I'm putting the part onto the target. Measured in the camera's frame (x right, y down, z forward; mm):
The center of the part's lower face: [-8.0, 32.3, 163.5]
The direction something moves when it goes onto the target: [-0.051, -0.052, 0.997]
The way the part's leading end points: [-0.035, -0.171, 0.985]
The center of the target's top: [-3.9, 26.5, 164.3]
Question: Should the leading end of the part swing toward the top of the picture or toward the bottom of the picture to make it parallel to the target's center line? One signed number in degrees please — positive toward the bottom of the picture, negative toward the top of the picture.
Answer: 7
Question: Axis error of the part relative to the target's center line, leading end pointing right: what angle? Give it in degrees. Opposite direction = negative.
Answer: 1
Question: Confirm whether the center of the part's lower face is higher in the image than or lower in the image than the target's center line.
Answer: lower
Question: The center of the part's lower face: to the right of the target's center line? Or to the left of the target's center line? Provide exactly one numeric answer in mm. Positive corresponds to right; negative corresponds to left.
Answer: -4.2
